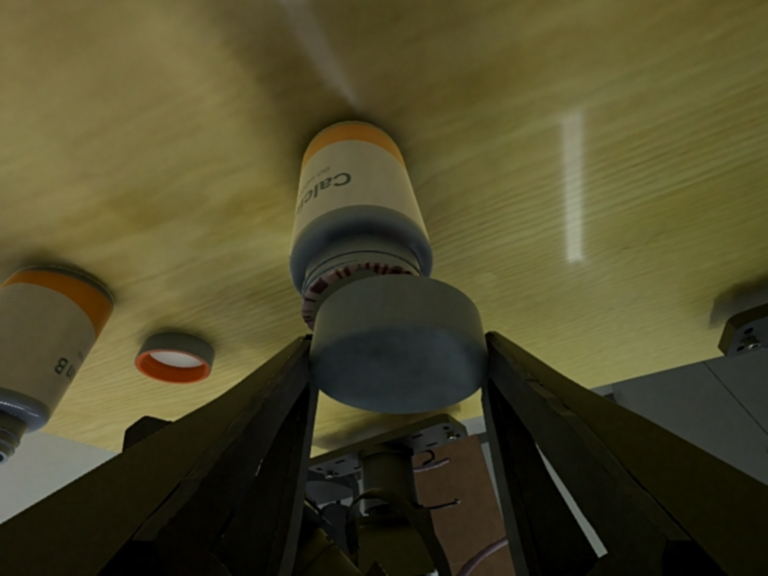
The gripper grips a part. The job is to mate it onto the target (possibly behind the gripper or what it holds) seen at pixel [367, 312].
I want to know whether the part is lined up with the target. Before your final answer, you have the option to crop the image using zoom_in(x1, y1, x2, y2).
zoom_in(240, 170, 530, 460)
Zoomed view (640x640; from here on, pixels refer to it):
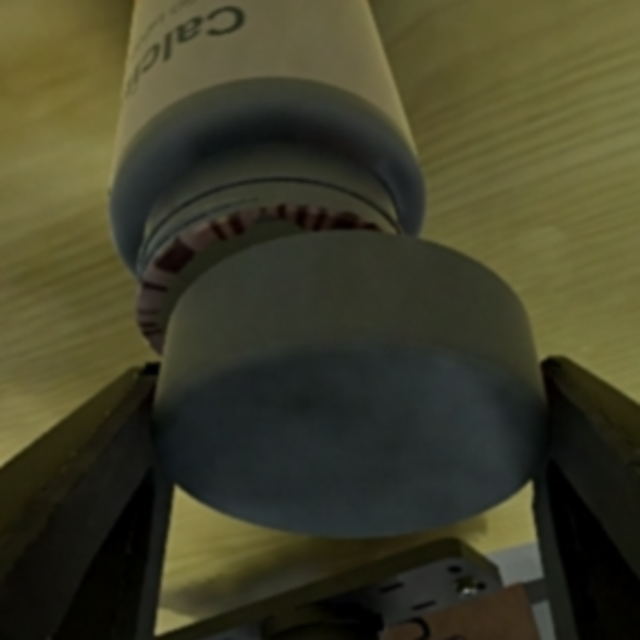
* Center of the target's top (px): [280, 313]
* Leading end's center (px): [347, 356]
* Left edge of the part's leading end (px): [171, 361]
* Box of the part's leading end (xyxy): [167, 228, 532, 444]
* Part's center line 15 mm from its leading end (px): [348, 453]
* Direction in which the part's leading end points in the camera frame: [0.02, -0.73, 0.68]
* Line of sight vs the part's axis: 54°
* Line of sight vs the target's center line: 51°
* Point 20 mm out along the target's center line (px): [292, 438]
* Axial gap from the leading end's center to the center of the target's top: 6.0 mm
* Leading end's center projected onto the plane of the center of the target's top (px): [342, 322]
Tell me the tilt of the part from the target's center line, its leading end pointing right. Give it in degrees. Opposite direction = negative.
7
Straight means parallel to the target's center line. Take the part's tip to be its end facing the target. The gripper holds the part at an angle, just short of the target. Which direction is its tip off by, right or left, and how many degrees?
Right, 7 degrees
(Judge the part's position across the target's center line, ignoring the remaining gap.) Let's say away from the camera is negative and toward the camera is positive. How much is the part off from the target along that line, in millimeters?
-4.0 mm
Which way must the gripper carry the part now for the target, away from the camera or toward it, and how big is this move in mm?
Toward the camera, 4.0 mm.
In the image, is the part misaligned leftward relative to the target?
No
